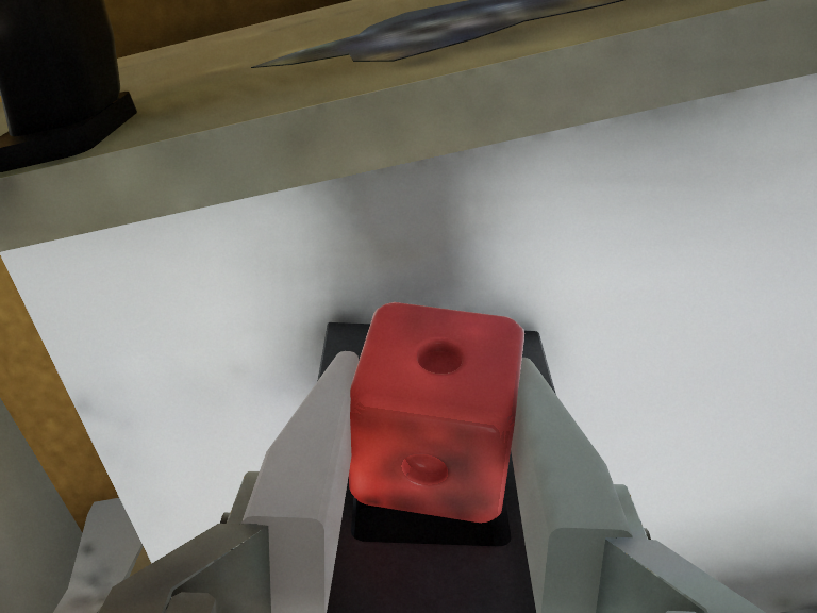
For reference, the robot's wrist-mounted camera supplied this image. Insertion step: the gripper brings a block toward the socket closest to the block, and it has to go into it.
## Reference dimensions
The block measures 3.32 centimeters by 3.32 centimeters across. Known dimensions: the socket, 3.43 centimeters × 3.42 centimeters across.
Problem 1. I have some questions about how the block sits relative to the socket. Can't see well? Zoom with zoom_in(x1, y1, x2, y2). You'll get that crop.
zoom_in(250, 220, 630, 600)
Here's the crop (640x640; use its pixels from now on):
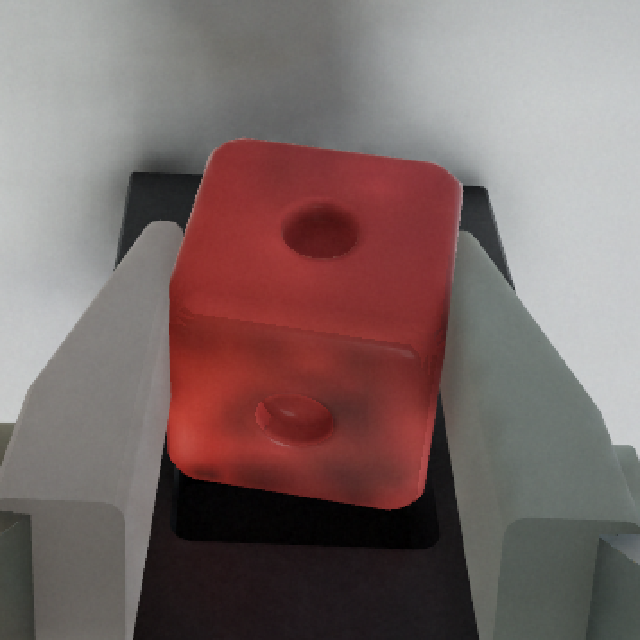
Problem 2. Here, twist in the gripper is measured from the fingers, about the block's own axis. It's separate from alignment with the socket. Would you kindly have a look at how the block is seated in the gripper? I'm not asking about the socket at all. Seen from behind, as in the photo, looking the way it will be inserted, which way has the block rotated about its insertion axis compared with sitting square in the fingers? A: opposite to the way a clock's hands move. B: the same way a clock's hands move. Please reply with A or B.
B
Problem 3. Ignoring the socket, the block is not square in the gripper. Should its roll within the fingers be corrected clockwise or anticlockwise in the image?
Anticlockwise
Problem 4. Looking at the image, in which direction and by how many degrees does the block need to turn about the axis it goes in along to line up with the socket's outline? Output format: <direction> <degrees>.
counterclockwise 10
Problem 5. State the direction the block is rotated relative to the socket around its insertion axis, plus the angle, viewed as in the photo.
clockwise, 10°
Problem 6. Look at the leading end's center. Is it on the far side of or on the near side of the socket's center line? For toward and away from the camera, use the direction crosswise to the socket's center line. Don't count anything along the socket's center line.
Far side
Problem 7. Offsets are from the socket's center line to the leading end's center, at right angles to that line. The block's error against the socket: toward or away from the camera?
Away
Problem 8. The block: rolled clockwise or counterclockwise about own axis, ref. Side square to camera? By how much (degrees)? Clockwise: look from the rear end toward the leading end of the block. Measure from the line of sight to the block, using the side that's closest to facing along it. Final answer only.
6° clockwise
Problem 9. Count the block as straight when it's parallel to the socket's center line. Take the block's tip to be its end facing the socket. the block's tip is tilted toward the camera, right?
no
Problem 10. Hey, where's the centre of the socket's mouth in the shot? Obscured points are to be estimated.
[302, 456]
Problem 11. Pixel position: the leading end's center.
[310, 403]
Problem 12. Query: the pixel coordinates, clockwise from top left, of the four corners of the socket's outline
[182, 375], [417, 385], [442, 550], [168, 540]
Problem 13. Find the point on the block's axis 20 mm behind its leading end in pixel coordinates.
[316, 302]
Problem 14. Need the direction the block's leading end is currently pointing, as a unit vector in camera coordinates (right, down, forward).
[-0.02, 0.75, 0.66]
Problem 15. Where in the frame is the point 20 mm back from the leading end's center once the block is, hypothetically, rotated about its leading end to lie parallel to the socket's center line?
[319, 278]
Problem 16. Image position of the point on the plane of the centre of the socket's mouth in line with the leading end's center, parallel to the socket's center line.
[307, 435]
